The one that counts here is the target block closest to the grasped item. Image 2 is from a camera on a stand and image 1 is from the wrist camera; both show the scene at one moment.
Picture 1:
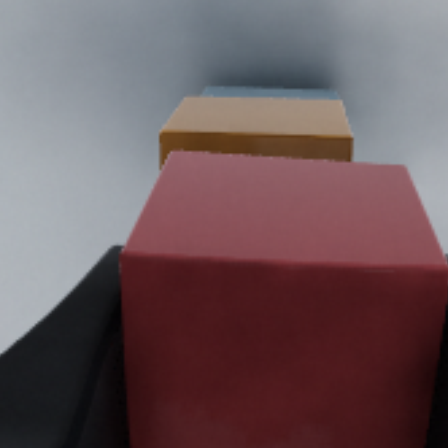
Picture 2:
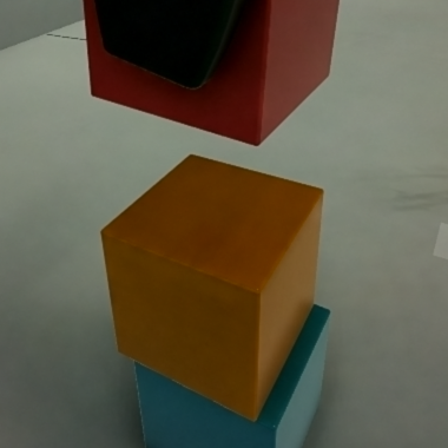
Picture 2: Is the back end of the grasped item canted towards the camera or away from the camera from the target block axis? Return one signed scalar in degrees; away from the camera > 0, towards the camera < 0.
-1

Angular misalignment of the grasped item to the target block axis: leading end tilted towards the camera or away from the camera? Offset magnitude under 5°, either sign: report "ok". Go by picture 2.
ok

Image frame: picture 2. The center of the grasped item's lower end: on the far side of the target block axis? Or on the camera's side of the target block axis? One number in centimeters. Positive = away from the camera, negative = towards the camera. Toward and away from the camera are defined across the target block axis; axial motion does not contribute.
0.73

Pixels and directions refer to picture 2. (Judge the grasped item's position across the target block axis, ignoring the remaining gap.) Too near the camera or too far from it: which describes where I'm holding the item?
Too far from it.

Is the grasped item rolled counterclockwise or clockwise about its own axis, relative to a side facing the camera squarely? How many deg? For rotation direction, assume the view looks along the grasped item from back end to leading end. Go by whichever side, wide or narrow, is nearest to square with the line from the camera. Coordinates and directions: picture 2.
29° clockwise

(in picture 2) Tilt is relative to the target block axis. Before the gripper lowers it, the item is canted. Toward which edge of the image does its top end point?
Right

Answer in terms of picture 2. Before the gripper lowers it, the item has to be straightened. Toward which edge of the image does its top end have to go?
Left

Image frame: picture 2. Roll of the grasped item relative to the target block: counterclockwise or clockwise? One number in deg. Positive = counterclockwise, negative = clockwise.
-1
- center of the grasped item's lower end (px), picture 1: (283, 264)
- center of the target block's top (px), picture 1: (254, 225)
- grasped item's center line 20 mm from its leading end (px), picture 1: (282, 321)
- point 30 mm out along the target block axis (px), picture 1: (246, 284)
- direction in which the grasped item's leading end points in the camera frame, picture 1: [-0.01, -0.24, 0.97]
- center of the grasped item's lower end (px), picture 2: (216, 86)
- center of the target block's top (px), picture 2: (217, 208)
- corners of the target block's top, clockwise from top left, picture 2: (97, 230), (189, 151), (326, 188), (259, 292)
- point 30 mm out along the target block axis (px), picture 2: (216, 93)
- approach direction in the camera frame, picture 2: [0.02, 0.90, 0.44]
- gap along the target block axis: 2.85 cm
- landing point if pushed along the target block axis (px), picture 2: (218, 190)
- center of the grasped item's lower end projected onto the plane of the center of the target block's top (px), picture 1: (285, 211)

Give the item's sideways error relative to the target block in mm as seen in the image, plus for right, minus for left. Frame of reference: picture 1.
+6.3 mm

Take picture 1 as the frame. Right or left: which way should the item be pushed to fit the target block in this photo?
It should be pushed to the left.
